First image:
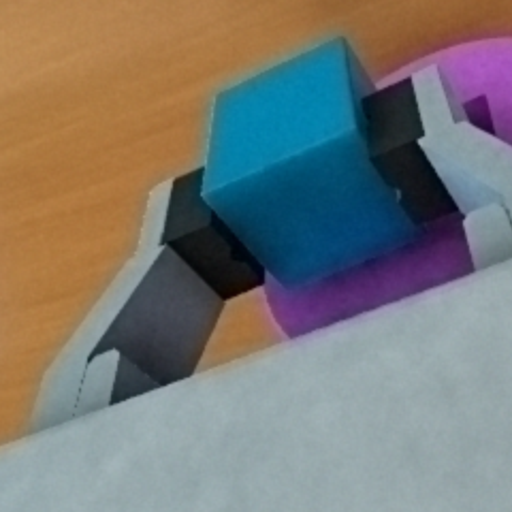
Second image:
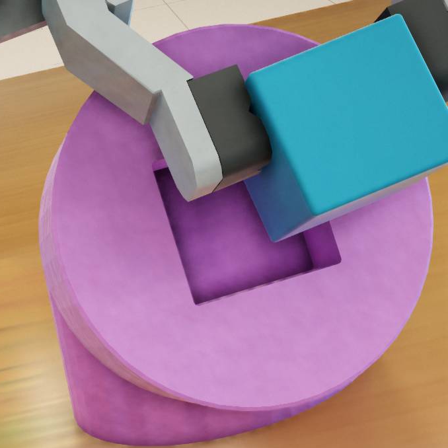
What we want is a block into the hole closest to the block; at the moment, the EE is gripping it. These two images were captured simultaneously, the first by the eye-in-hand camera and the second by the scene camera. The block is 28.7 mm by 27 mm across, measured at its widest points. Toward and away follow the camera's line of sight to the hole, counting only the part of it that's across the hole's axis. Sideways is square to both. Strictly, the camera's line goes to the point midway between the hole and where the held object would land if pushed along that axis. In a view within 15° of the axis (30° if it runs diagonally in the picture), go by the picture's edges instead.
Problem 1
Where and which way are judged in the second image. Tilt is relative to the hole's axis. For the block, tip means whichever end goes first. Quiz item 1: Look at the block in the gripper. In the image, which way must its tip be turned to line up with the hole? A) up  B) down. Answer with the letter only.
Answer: A
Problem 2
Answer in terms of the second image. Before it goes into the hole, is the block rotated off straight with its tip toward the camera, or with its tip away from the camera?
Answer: It's rotated with its tip away from the camera.
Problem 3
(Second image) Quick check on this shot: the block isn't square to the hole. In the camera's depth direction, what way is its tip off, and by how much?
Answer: Away from the camera, 5°
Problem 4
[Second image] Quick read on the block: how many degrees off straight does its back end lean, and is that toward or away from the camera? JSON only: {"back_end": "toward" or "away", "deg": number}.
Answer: {"back_end": "toward", "deg": 5}
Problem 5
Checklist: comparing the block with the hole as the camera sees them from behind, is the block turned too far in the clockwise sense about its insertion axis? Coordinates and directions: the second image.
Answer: No
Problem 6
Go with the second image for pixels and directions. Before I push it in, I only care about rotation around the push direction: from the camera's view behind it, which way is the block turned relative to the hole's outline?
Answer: Counterclockwise
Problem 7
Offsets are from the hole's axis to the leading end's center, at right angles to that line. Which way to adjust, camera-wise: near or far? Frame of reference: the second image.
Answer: Near.
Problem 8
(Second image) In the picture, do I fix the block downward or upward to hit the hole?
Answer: Fix it downward in the picture.
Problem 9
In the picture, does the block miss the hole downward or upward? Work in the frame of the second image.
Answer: It misses upward in the picture.
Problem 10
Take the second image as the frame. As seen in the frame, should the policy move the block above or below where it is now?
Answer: Below
